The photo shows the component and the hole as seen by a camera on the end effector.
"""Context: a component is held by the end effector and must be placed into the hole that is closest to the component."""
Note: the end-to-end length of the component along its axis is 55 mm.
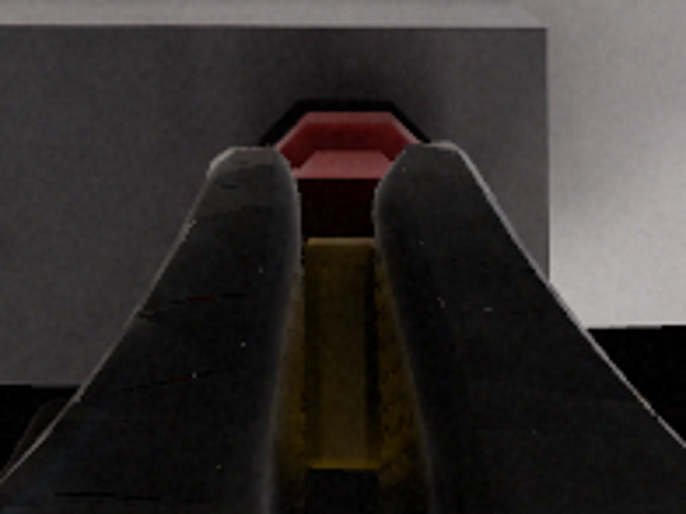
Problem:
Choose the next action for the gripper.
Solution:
It's lined up and straight, so slide it straight in.
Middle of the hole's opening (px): (344, 208)
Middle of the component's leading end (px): (350, 209)
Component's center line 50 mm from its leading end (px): (343, 343)

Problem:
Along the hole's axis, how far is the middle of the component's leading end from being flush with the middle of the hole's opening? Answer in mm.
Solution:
Can't tell exactly from nearly end-on: about 0 to 8 mm. A look from the side would help.
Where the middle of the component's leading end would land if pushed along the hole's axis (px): (350, 202)
